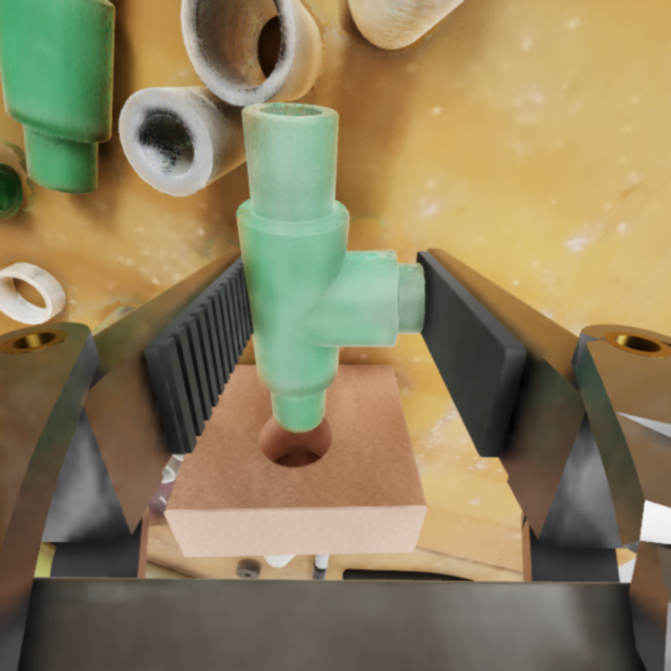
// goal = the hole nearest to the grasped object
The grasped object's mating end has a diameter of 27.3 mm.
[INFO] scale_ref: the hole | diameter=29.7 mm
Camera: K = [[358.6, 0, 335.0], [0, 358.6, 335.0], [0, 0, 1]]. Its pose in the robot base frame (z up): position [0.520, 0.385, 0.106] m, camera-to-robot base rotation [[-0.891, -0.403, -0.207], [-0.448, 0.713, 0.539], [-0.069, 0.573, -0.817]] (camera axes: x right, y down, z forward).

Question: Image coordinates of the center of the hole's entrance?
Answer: (296, 435)
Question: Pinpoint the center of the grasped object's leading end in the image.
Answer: (298, 411)
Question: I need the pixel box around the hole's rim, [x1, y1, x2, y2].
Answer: [259, 408, 332, 467]
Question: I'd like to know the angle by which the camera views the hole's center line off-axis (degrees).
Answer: 39.5
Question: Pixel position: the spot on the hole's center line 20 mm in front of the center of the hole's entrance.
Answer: (293, 400)
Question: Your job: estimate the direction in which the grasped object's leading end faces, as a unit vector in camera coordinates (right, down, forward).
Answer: [-0.04, 0.76, 0.65]
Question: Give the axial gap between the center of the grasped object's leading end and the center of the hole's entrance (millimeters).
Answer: 14
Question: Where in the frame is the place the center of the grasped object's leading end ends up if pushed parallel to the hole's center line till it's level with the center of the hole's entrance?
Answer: (300, 435)
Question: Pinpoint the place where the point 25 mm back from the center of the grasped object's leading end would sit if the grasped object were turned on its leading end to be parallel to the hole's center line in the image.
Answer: (296, 361)
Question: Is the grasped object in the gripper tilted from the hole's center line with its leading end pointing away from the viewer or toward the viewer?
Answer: away
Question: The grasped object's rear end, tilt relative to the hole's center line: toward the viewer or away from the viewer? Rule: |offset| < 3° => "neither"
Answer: toward
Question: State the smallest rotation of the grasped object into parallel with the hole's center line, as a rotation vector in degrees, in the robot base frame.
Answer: [5, 2, 1]
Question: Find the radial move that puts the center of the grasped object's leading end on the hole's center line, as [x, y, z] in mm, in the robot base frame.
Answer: [1.5, 0.7, 0.1]
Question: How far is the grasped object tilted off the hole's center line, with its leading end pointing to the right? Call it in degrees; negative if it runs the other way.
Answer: -0.3
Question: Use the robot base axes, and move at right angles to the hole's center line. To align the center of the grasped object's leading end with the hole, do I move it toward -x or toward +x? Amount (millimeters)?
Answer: 2 mm +x
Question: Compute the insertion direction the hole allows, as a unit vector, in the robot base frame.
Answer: [-0.43, 0.90, 0.00]
